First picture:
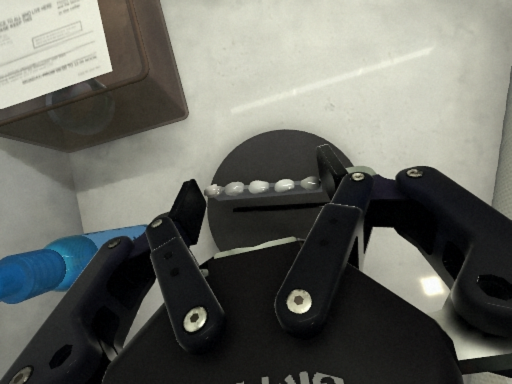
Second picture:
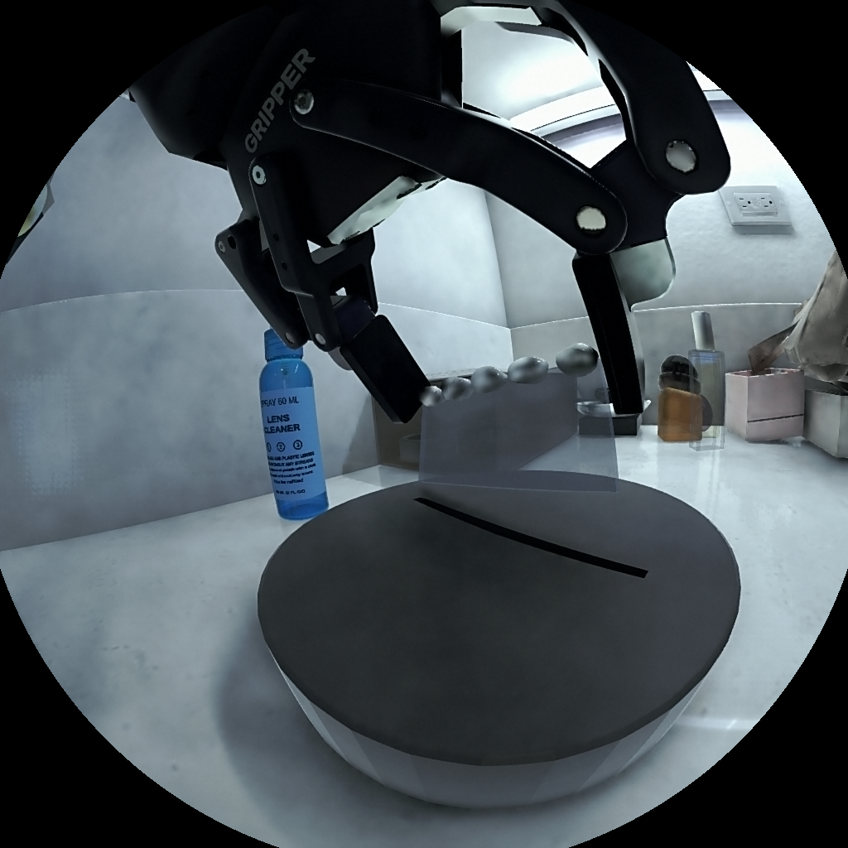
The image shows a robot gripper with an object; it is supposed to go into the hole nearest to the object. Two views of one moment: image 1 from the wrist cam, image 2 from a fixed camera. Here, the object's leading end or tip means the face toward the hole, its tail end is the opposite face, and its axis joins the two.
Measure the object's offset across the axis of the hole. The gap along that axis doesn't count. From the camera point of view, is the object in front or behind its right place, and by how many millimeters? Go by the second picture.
Behind, 15 mm

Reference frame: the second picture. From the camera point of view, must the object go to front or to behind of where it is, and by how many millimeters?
To front, 15 mm

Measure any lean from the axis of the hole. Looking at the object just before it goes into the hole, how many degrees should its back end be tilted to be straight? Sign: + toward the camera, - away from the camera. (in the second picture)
+10.5°

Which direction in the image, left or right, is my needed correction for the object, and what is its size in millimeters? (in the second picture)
Right, 2 mm
